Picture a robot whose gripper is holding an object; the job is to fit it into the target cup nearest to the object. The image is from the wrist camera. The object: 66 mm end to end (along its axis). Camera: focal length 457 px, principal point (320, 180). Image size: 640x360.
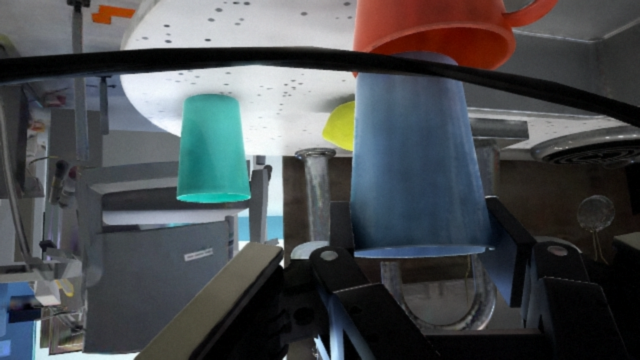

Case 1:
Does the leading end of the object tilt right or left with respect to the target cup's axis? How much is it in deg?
Right, 1°

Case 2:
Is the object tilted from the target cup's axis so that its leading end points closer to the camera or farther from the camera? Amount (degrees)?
Farther, 4°

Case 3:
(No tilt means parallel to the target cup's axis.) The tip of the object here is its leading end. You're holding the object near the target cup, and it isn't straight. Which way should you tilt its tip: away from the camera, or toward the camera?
toward

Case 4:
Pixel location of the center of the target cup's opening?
(430, 63)

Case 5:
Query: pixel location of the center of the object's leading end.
(406, 75)

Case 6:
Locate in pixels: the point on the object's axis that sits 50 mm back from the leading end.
(415, 207)

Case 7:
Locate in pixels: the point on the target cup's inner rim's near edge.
(429, 30)

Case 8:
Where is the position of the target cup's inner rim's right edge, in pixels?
(508, 52)

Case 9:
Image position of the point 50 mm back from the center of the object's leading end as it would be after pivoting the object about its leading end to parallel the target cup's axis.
(419, 208)

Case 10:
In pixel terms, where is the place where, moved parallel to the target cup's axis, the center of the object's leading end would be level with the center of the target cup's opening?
(406, 67)

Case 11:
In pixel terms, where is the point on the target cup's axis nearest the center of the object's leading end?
(431, 71)

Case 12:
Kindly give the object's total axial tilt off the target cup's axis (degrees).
5°
